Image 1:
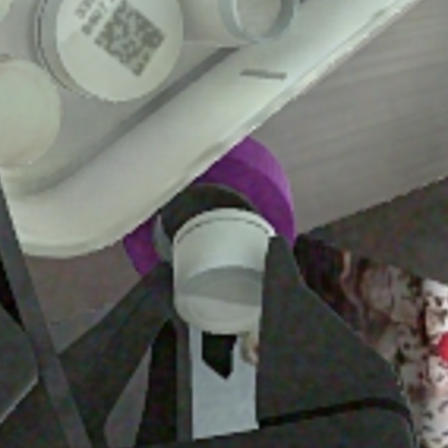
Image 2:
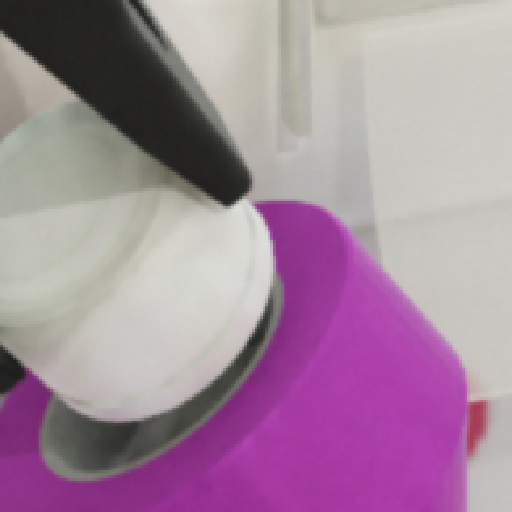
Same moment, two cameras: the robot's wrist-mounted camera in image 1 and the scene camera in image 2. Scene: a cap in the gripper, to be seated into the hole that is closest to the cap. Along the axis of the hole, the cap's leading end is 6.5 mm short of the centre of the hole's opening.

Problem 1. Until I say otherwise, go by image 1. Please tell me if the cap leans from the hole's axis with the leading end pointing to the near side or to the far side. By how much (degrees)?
Near side, 17 deg
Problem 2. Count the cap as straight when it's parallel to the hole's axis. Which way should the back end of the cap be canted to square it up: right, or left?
It should be canted left.
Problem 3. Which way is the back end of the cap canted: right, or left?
It's canted right.
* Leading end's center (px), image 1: (225, 247)
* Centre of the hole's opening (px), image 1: (208, 234)
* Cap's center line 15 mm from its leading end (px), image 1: (228, 293)
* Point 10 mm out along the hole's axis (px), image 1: (206, 253)
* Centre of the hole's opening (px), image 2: (159, 366)
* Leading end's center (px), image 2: (156, 302)
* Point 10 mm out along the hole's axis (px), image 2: (96, 298)
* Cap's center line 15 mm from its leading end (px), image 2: (69, 225)
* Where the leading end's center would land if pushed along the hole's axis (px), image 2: (197, 346)
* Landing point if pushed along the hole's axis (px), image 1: (225, 235)
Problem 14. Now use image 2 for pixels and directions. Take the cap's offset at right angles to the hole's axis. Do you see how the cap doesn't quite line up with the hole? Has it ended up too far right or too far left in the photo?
It's ended up too far right.
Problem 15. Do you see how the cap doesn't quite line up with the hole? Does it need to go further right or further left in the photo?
It needs to go further left.
